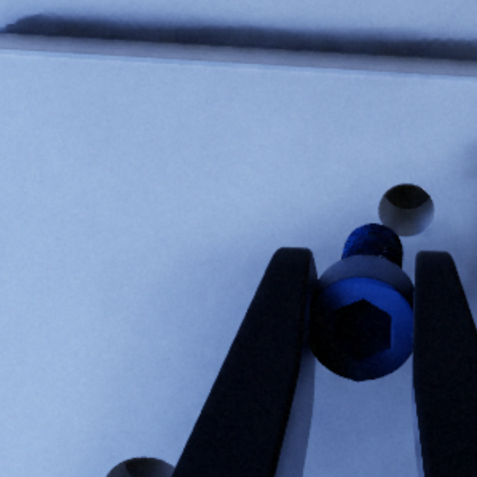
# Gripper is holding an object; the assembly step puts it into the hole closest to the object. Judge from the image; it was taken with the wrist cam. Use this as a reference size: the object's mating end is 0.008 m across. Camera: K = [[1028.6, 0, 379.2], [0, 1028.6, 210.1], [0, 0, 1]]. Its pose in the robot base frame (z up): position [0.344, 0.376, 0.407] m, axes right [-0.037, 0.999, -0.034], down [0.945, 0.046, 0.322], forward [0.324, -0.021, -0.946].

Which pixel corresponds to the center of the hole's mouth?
(406, 210)
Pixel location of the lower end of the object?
(373, 250)
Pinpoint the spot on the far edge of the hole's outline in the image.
(404, 236)
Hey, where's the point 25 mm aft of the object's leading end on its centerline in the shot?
(362, 319)
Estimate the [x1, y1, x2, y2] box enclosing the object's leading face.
[343, 221, 403, 278]
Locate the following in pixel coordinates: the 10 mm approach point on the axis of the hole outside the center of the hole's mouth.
(406, 231)
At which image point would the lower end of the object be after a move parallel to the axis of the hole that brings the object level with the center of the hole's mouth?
(380, 187)
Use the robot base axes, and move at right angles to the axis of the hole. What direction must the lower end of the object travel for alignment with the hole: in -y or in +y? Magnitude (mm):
+y, 4 mm
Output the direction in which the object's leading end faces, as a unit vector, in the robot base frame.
[0.05, 0.01, -1.00]
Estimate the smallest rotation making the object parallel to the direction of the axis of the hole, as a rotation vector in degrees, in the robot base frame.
[-1, 3, 0]
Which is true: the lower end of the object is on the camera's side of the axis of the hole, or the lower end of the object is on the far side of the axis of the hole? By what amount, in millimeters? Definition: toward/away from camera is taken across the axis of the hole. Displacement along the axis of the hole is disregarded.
Camera's side, 4 mm
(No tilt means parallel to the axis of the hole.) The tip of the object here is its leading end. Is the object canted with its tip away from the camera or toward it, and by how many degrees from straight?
Tip away from the camera, 3°
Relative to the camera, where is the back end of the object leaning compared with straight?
Toward the camera
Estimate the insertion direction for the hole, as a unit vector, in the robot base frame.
[0.00, 0.00, -1.00]
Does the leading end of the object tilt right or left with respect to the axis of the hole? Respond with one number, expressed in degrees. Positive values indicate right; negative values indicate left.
1
